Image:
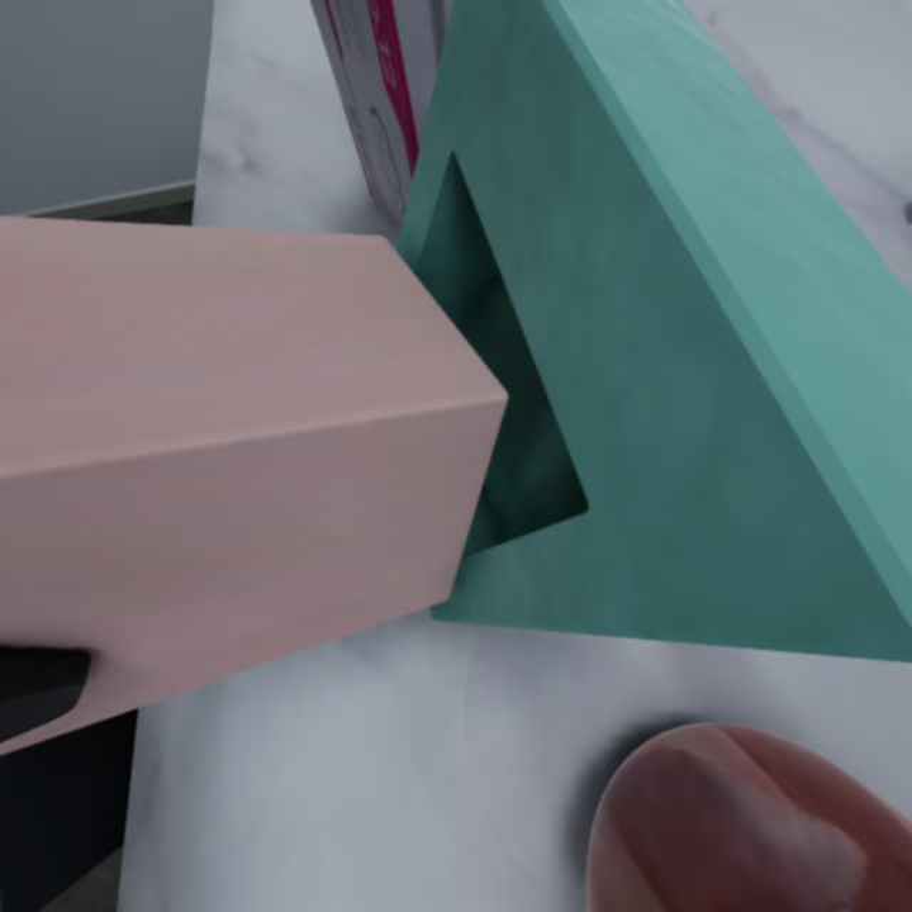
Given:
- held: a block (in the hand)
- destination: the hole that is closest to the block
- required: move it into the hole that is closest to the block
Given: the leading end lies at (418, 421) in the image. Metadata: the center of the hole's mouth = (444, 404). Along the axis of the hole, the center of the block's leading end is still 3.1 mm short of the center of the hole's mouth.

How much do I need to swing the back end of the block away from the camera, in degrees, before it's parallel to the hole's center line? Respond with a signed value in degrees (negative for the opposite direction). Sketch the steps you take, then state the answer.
Leading end at (418, 421)
50 mm back along its center line: (149, 461)
If it were straight, that would be at (142, 451)
The difference has a component of 4.0 px further from the camera
At about 2.02 px/mm, that's 4.0 / 2.02 = 2.0 mm
Its back end leans asin(2.0 / 50) = 2° that way, so its leading end points nearer to the camera
Final answer: -2
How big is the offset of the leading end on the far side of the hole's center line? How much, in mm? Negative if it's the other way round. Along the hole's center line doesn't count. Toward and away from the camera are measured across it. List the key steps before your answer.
Leading end at (418, 421), hole at (444, 404)
Gap along the axis ≈ 3.1 mm
Pushed straight in, it lands at (431, 420)
Its miss has a component of 14.5 px further from the camera
Scale that way ≈ 1.72 px/mm
Offset = 14.5 / 1.72 = 8.4 mm
Final answer: 8.4
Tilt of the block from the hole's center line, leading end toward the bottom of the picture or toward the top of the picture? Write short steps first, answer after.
Leading end at (418, 421)
50 mm back along its center line: (149, 461)
If it were straight, that would be at (142, 451)
The difference has a component of 11.8 px toward the bottom of the picture
At about 5.8 px/mm, that's 11.8 / 5.8 = 2.0 mm
Its back end leans asin(2.0 / 50) = 2° that way, so its leading end points toward the top of the picture
Final answer: up
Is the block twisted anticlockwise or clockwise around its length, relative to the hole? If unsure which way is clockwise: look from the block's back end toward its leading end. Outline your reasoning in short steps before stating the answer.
Across its leading end, its midline runs from (411, 501) to (431, 291)
Matched to the hole, that would run from (399, 464) to (455, 339)
So it's rolled about 24° anticlockwise
Final answer: anticlockwise
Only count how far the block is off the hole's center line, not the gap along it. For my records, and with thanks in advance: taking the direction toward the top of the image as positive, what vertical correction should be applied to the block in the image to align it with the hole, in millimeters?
+3.1 mm
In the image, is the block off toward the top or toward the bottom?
Bottom
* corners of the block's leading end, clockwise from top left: (385, 235), (515, 394), (450, 600), (383, 431)
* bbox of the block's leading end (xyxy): [383, 235, 515, 600]
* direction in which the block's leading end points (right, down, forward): [0.91, -0.18, 0.37]
